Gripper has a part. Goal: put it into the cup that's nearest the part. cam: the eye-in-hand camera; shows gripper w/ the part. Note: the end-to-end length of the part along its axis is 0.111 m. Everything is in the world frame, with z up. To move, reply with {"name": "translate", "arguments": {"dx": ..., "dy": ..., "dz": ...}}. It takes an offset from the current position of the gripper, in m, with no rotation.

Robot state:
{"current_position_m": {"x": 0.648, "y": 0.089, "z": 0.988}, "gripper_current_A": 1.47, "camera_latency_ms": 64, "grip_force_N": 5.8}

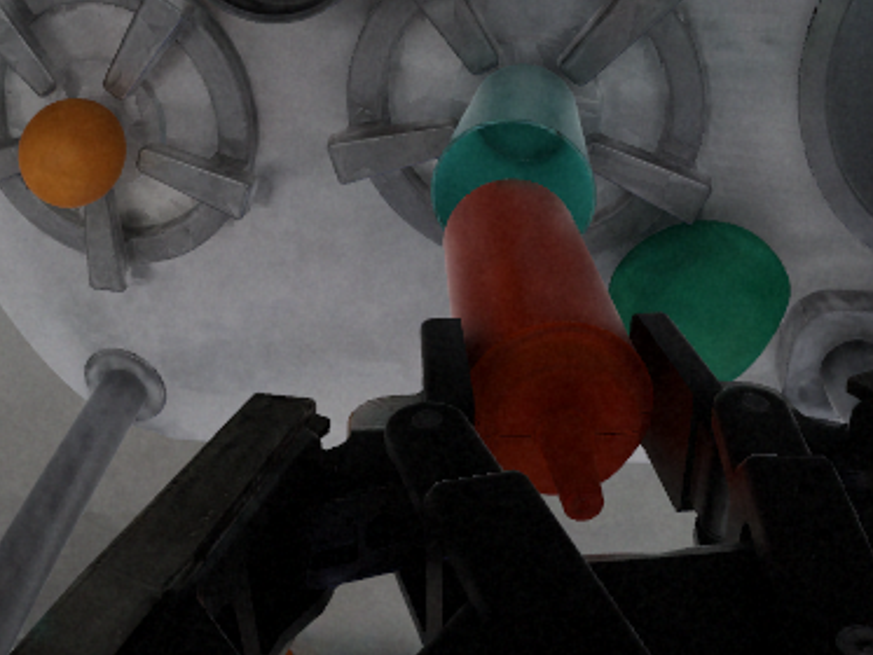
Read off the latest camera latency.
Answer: 64 ms
